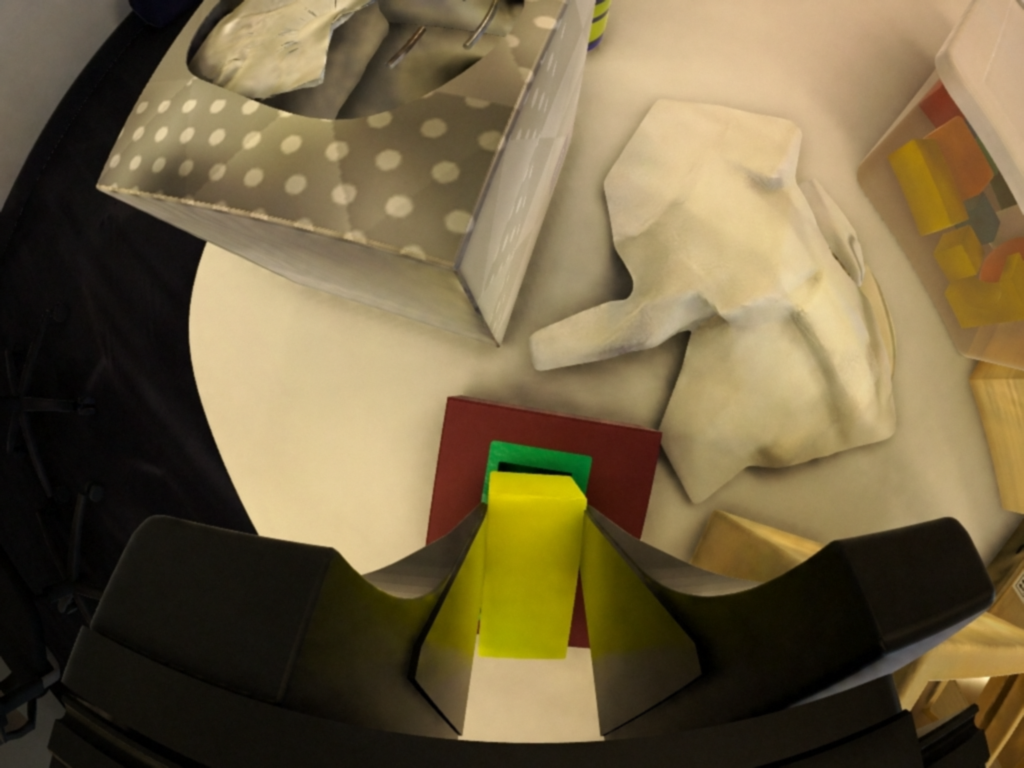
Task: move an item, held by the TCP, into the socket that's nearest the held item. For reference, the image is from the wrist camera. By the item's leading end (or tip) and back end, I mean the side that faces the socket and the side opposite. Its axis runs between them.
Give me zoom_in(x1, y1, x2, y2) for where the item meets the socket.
zoom_in(410, 350, 690, 630)
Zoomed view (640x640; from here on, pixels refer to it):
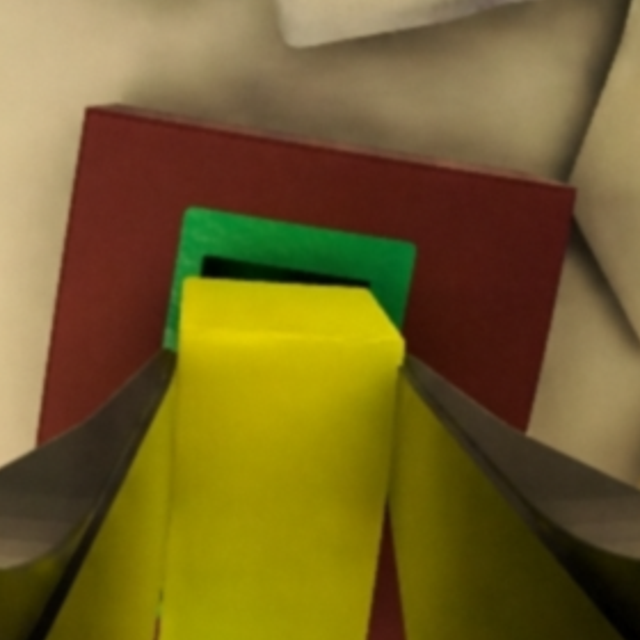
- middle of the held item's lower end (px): [261, 454]
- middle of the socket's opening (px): [263, 440]
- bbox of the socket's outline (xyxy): [146, 253, 386, 605]
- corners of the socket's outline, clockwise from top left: [201, 253], [386, 283], [319, 605], [146, 579]
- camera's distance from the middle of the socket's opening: 17.5 cm
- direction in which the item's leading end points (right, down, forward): [-0.03, -0.02, 1.00]
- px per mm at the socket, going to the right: 6.0
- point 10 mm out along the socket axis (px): [263, 461]
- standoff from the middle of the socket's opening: 5.3 mm
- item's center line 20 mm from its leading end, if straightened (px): [262, 501]
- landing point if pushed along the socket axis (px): [261, 443]
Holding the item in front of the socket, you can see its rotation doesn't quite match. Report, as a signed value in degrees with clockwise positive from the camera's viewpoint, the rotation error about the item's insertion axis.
-5 degrees
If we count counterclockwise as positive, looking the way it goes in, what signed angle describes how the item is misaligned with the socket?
5°
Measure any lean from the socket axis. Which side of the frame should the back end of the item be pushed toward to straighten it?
Left
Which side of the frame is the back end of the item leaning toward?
Right
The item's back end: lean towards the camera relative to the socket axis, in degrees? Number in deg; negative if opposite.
-2
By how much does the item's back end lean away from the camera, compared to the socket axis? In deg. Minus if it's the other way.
2
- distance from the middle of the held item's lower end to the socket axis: 0.5 mm
